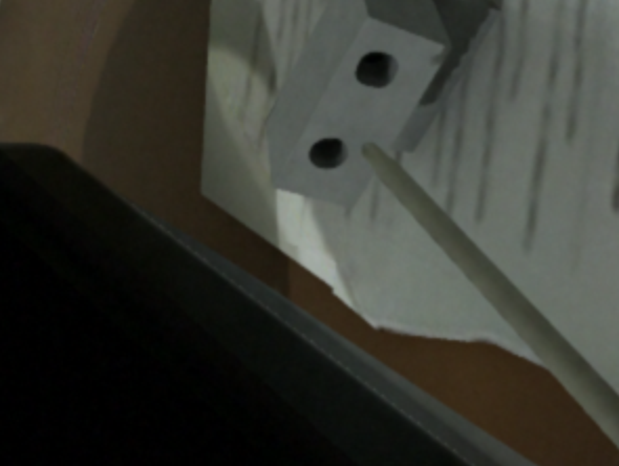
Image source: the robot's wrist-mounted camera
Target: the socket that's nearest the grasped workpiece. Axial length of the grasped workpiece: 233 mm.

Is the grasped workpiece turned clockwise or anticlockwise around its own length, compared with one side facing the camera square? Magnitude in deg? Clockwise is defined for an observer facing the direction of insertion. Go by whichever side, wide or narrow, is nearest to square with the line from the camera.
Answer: Can't tell exactly from this view: somewhere between 21 degrees clockwise and 10 degrees anticlockwise. I'd look again from closer, or from another side.
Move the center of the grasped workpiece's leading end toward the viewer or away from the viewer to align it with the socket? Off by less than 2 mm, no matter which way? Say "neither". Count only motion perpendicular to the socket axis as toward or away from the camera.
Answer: Toward
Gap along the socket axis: 24.9 mm
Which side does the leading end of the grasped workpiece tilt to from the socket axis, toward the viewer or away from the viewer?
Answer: Away
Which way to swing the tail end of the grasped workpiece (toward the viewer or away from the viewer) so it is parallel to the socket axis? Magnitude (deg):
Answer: Away, 6 degrees
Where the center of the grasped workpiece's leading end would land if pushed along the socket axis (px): [350, 88]
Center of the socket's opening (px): [377, 69]
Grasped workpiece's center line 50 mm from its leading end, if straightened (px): [399, 292]
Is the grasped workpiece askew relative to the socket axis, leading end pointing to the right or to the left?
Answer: Left
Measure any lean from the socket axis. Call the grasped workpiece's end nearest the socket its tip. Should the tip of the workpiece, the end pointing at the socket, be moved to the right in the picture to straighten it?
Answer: Yes
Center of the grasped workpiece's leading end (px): [364, 144]
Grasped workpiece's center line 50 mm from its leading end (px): [459, 247]
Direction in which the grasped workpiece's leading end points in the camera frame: [-0.50, -0.39, 0.77]
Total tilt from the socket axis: 17 degrees
